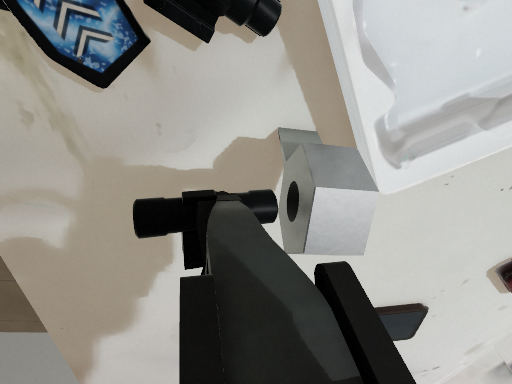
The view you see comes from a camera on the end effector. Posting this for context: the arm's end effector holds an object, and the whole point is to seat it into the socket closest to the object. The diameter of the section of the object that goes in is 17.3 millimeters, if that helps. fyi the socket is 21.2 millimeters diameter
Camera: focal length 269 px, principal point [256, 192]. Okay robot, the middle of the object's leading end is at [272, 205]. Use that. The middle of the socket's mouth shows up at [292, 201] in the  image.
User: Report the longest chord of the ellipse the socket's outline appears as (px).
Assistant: 41
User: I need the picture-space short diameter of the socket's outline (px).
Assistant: 12
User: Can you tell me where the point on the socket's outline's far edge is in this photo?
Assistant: [286, 201]
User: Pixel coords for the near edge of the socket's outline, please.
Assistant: [298, 201]
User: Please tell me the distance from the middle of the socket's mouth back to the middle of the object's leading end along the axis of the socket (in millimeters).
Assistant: 10.6
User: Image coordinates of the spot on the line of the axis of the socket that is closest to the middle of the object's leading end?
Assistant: [272, 200]
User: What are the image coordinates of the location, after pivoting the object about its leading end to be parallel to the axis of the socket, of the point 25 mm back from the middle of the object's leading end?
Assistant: [222, 202]
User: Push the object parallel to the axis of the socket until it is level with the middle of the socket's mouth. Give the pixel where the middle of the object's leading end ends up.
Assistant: [292, 206]
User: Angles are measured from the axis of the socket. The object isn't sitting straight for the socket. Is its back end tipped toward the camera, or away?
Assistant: Toward
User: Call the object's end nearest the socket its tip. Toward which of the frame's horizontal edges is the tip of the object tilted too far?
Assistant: Toward the top edge
